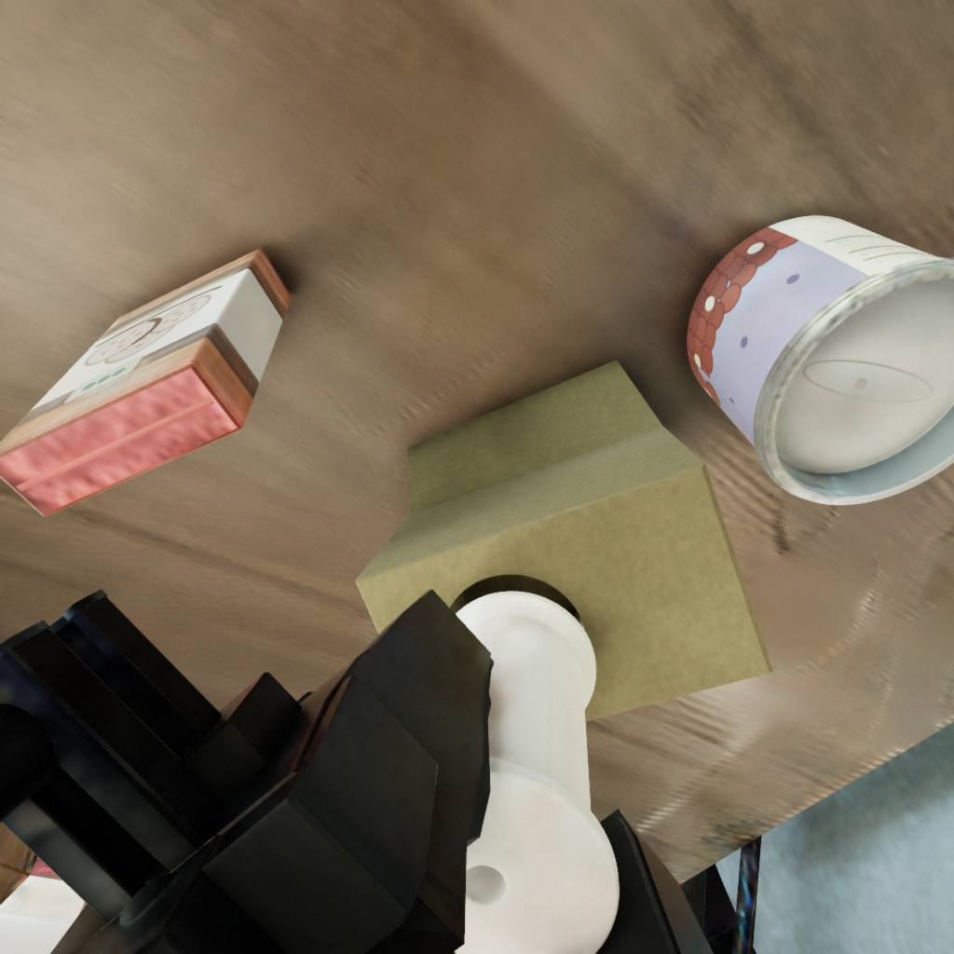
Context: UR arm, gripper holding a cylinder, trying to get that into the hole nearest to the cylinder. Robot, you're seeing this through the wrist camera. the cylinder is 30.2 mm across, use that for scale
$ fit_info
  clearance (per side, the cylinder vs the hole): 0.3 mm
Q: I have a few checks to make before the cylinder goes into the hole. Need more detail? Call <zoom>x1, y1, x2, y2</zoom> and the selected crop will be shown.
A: <zoom>260, 390, 760, 890</zoom>
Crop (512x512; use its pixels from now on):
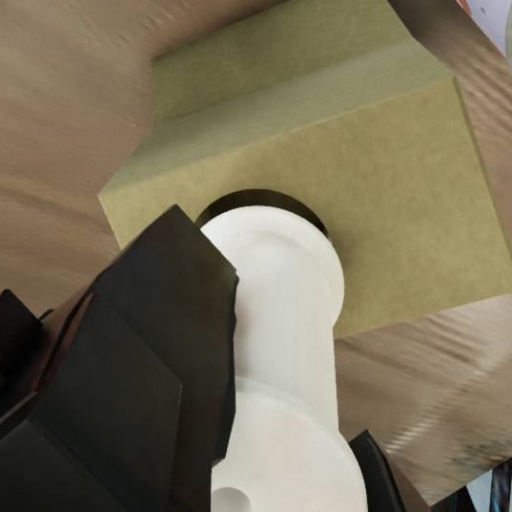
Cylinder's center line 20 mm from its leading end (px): x=252, y=346
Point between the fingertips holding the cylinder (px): x=241, y=389
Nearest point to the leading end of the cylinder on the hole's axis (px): x=253, y=293
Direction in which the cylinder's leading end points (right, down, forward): [0.13, -0.22, 0.97]
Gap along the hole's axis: 1.4 cm
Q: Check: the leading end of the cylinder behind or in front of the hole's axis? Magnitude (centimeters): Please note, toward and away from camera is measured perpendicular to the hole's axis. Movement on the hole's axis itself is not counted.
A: 0.3 cm in front
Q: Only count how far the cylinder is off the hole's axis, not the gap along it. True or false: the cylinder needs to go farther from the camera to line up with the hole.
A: True
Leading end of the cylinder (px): x=261, y=281
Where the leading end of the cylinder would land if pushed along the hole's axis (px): x=266, y=247
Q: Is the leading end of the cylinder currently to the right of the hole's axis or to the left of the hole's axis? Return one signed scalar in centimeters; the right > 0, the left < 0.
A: 0.1
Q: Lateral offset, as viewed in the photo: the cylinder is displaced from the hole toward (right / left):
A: Right
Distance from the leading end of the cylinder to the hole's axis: 0.3 cm
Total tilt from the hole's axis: 0°
